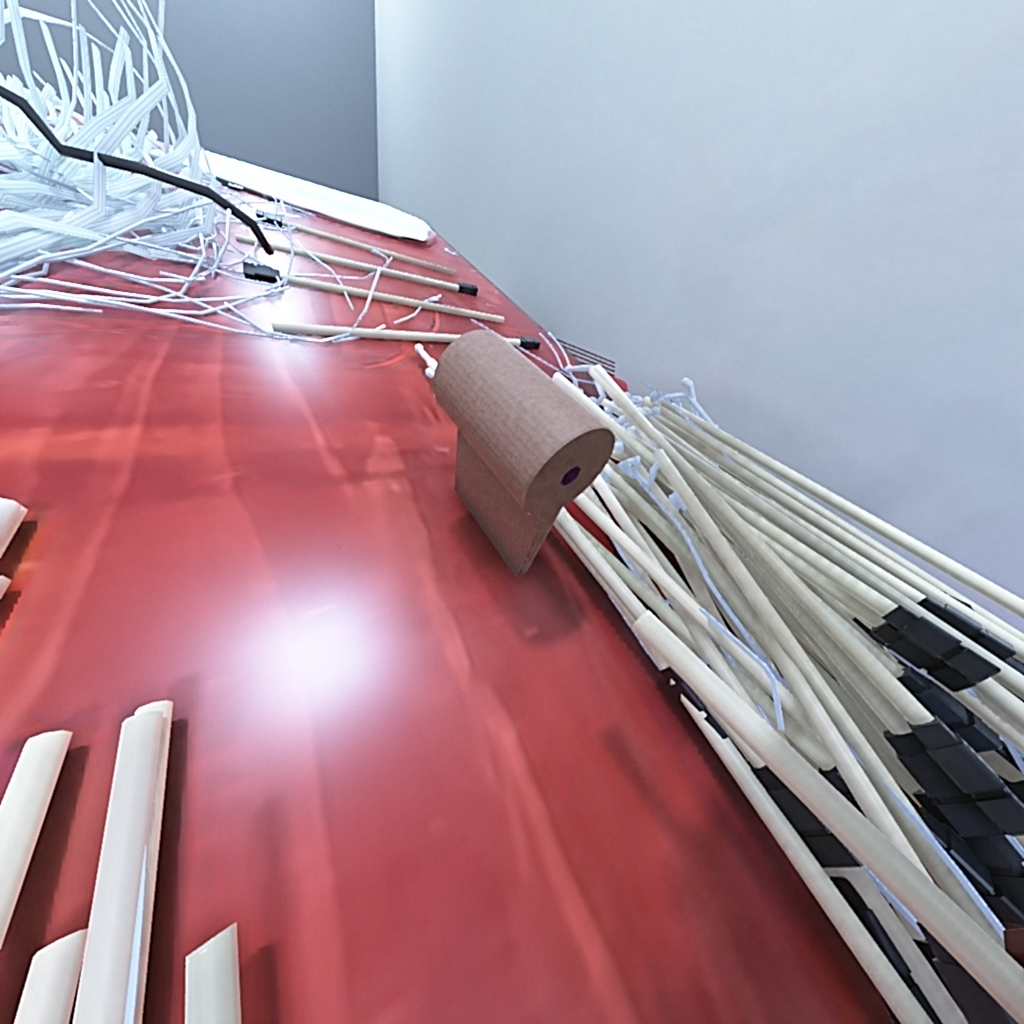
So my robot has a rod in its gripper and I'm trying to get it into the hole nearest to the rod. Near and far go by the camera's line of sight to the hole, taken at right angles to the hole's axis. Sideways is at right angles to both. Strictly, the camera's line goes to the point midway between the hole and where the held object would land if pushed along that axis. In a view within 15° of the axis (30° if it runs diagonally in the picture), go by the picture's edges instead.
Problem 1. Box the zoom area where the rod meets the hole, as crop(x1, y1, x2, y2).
crop(450, 370, 790, 710)
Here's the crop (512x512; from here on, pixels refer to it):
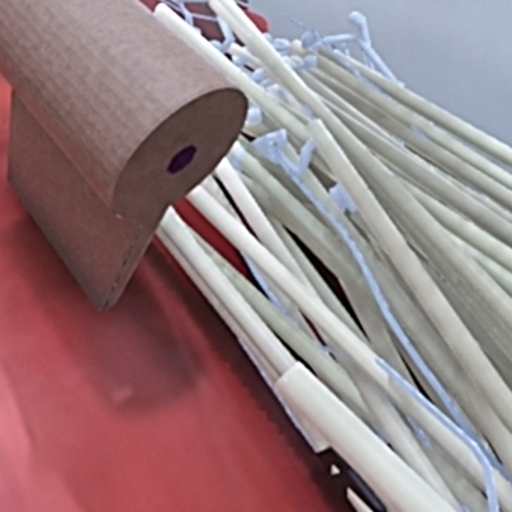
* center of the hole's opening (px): (181,159)
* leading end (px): (286,373)
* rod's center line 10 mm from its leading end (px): (348,435)
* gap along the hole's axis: 35.1 mm
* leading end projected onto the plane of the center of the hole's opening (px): (137,200)
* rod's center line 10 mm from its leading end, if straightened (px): (342,439)
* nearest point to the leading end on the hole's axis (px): (345,327)

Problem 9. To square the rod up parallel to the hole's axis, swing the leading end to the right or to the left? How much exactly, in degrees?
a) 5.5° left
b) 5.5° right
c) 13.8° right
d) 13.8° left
b

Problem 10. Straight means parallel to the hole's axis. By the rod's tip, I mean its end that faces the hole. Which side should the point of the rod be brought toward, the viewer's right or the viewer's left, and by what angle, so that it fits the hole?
The viewer's right, 5.5°

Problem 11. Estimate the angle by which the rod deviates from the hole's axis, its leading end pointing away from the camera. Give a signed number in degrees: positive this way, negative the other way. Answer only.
+4.3
